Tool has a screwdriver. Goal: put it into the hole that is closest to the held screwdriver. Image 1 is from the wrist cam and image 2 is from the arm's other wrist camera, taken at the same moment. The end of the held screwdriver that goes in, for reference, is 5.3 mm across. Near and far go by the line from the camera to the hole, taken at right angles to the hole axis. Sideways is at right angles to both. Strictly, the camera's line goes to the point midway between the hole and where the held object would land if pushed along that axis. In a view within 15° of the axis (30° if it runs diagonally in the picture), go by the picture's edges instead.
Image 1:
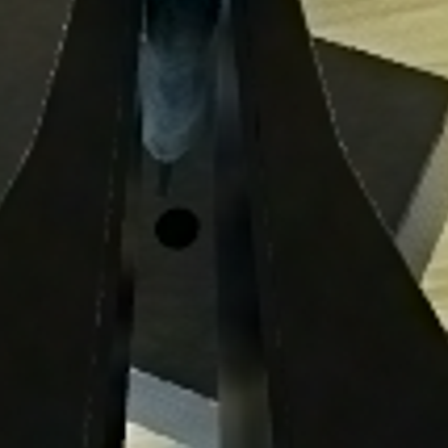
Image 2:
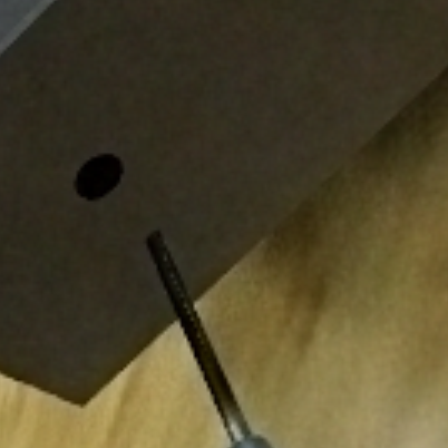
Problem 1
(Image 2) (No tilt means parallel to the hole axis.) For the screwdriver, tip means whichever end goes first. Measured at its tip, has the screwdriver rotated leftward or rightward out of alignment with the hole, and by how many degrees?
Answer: Rightward, 13°
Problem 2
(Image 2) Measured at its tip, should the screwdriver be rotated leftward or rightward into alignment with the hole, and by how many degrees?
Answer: Leftward, 13°
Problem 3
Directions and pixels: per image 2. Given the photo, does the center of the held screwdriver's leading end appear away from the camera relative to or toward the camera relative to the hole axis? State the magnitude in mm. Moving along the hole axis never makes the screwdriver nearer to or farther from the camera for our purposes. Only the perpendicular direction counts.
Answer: 0.4 mm toward
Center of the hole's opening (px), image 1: (177, 228)
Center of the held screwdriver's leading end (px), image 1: (161, 198)
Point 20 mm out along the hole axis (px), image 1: (154, 170)
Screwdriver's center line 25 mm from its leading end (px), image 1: (167, 145)
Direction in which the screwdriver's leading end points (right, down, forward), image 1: [0.03, 0.23, 0.97]
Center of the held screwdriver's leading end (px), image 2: (151, 235)
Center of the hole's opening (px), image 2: (99, 177)
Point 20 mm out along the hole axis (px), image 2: (198, 294)
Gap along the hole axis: 11.2 mm
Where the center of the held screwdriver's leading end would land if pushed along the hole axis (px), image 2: (99, 173)
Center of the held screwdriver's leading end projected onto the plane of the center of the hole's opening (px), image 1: (174, 229)
